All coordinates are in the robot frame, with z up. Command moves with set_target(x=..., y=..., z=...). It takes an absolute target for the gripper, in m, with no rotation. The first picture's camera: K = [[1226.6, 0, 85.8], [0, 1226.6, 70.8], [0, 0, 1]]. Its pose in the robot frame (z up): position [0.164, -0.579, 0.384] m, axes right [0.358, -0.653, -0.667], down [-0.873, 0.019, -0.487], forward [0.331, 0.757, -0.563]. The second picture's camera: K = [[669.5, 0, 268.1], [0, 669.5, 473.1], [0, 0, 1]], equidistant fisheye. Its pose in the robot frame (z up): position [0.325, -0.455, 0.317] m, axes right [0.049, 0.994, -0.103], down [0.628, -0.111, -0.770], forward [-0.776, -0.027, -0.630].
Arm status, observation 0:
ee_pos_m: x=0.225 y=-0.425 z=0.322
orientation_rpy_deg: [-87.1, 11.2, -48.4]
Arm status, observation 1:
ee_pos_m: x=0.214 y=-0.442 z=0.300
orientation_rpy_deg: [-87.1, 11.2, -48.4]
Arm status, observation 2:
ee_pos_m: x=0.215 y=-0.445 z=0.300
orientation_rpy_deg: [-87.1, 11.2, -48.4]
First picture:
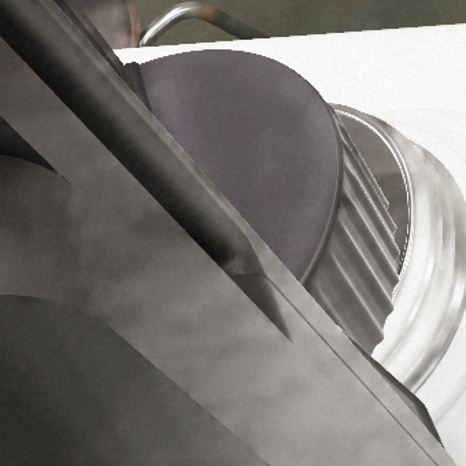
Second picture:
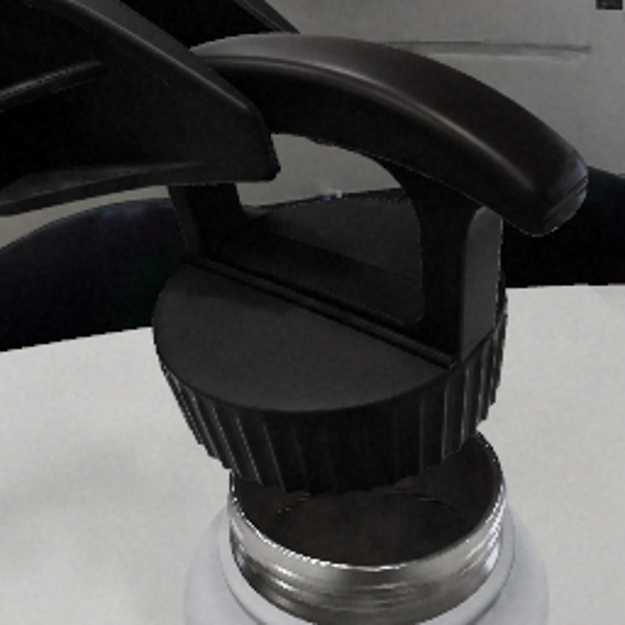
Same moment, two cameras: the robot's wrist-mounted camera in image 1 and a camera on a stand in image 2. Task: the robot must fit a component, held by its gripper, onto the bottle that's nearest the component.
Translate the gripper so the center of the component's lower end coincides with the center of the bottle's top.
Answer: set_target(x=0.231, y=-0.442, z=0.285)
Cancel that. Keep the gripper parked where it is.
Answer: set_target(x=0.215, y=-0.445, z=0.300)
